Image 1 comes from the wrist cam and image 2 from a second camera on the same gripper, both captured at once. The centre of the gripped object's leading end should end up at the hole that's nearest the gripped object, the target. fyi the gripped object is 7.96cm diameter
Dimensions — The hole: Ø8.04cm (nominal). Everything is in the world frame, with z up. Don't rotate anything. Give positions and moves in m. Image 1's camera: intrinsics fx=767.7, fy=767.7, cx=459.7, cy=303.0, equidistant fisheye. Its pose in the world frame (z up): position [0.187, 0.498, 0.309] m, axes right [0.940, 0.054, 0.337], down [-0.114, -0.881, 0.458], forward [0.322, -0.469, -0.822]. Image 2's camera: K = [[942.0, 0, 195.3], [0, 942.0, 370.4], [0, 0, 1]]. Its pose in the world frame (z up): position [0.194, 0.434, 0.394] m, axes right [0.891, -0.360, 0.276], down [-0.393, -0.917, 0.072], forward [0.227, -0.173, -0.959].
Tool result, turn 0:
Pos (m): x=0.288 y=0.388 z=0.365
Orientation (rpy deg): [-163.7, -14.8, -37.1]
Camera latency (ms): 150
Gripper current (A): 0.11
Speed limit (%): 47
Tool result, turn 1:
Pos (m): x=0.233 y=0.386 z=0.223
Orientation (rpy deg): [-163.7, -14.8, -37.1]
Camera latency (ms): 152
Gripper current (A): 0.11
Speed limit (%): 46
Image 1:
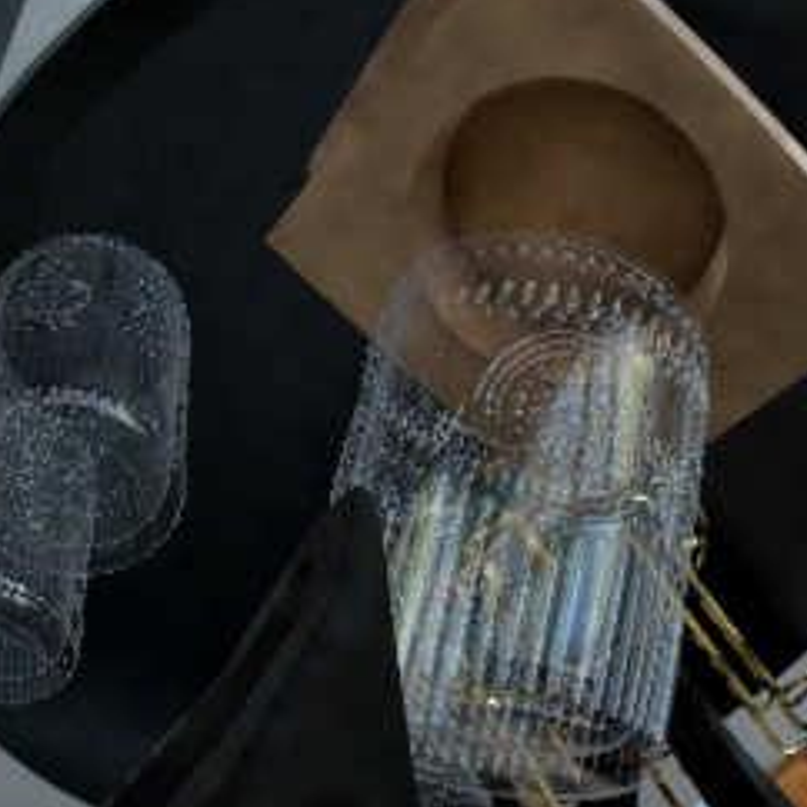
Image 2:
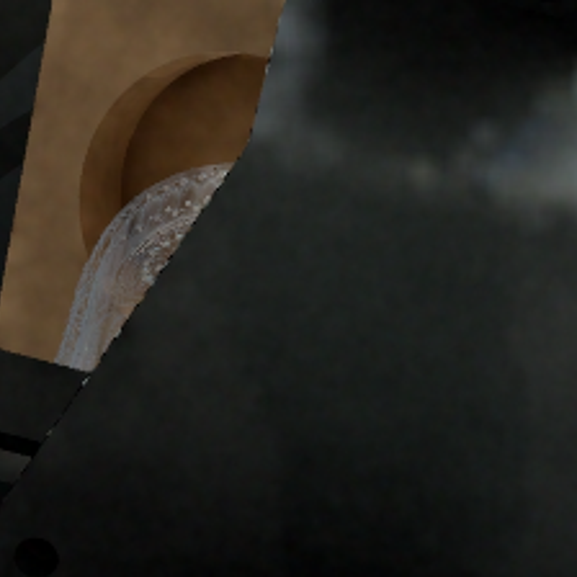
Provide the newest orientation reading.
[-163.7, -14.8, -37.1]
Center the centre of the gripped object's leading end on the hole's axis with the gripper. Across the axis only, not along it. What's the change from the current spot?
x=-0.001 y=0.024 z=0.000
